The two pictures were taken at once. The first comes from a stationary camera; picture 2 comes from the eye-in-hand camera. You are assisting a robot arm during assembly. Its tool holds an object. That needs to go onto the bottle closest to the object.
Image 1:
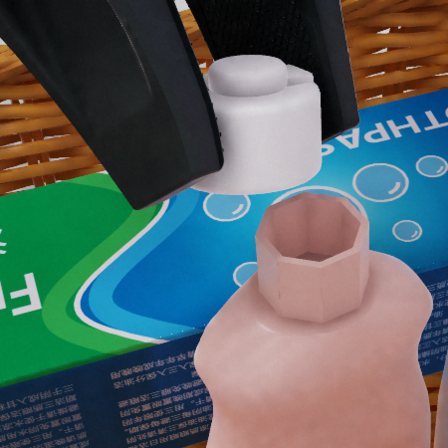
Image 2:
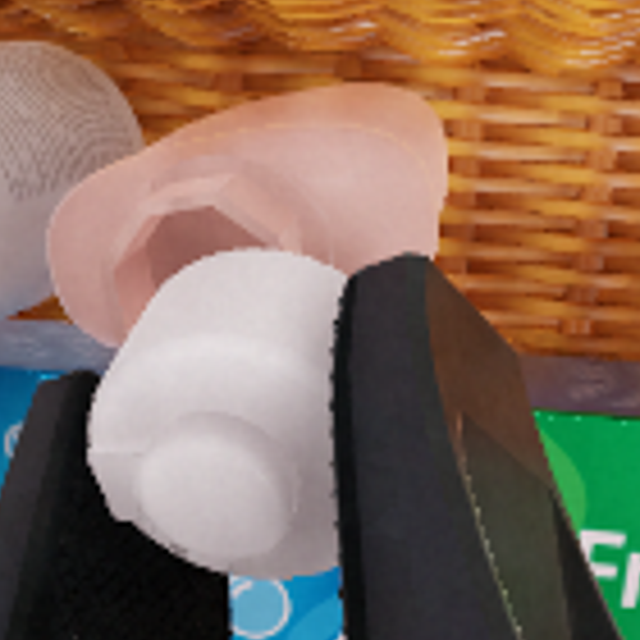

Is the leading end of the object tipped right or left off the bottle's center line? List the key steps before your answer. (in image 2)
Leading end at (277, 368)
10 mm back along its center line: (247, 438)
If it were straight, that would be at (261, 404)
The difference has a component of 14.2 px left
At about 12.1 px/mm, that's 14.2 / 12.1 = 1.2 mm
Its rear end leans asin(1.2 / 10) = 7° that way, so its leading end points right
Final answer: right

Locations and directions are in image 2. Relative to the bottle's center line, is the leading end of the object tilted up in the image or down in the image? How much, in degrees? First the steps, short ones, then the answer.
Leading end at (277, 368)
10 mm back along its center line: (247, 438)
If it were straight, that would be at (261, 404)
The difference has a component of 37.1 px down in the image
At about 11.5 px/mm, that's 37.1 / 11.5 = 3.2 mm
Its rear end leans asin(3.2 / 10) = 19° that way, so its leading end points up in the image
Final answer: up, 19°

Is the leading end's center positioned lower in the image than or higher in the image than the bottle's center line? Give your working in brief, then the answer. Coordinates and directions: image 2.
Leading end at (277, 368), bottle at (196, 290)
Gap along the axis ≈ 13.3 mm
Pushed straight on, it lands at (294, 330)
Its miss has a component of 36.0 px down in the image
Scale that way ≈ 9.69 px/mm
Offset = 36.0 / 9.69 = 3.7 mm
Final answer: lower

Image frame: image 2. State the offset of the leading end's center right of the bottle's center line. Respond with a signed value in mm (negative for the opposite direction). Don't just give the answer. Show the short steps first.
Leading end at (277, 368), bottle at (196, 290)
Gap along the axis ≈ 13.3 mm
Pushed straight on, it lands at (294, 330)
Its miss has a component of 98.0 px right
Scale that way ≈ 9.84 px/mm
Offset = 98.0 / 9.84 = 10.0 mm
Final answer: 10.0
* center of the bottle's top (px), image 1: (311, 228)
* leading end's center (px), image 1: (247, 171)
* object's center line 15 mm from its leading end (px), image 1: (242, 84)
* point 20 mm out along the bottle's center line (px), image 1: (308, 138)
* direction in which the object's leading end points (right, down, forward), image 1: [0.02, 0.91, 0.41]
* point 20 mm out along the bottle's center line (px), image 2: (149, 343)
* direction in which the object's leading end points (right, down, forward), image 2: [0.27, -0.60, 0.75]
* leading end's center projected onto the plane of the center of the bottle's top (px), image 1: (251, 229)
